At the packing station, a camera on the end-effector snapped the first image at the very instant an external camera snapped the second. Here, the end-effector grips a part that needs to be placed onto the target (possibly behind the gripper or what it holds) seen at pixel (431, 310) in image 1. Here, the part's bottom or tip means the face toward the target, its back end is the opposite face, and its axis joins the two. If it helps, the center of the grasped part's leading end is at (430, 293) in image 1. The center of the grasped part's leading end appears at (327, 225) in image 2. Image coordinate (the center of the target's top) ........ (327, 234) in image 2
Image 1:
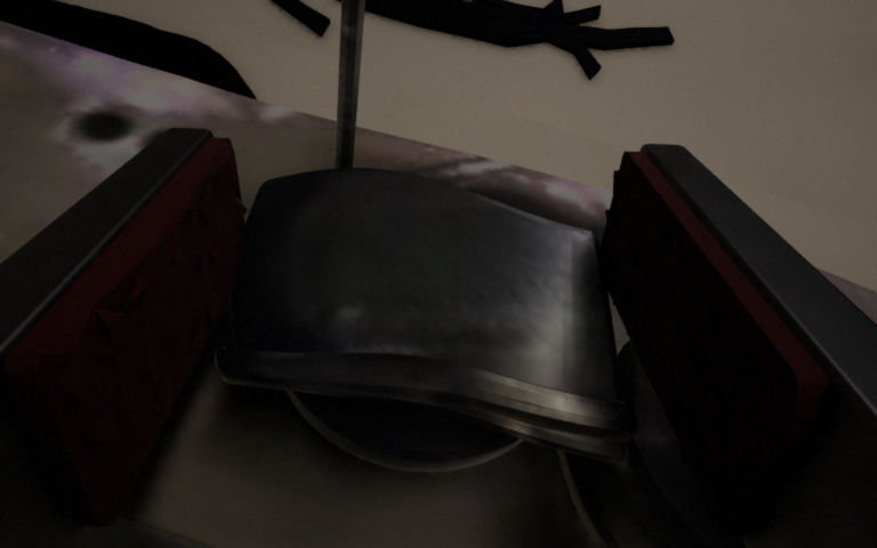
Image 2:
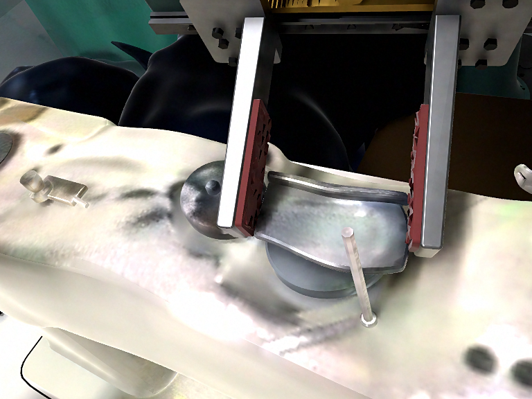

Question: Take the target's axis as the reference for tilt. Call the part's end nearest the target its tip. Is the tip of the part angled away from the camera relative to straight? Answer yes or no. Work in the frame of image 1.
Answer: yes
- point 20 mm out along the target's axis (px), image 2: (316, 196)
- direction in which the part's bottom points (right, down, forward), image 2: [0.11, 0.71, 0.70]

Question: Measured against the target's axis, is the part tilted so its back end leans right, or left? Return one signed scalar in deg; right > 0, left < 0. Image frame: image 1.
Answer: -5

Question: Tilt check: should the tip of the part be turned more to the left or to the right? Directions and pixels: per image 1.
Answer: left
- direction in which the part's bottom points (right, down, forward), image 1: [-0.03, 0.43, 0.90]

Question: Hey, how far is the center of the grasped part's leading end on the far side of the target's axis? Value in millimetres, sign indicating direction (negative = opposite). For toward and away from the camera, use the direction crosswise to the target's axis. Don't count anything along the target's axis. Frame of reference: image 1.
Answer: 0

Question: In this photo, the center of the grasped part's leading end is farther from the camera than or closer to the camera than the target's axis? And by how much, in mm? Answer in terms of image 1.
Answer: 0 mm
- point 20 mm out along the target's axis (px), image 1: (458, 217)
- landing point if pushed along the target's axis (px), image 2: (329, 234)
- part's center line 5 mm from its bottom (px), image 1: (431, 276)
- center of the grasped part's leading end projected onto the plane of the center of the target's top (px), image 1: (425, 311)
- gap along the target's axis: 5 mm
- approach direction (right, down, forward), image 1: [-0.16, 0.54, 0.83]
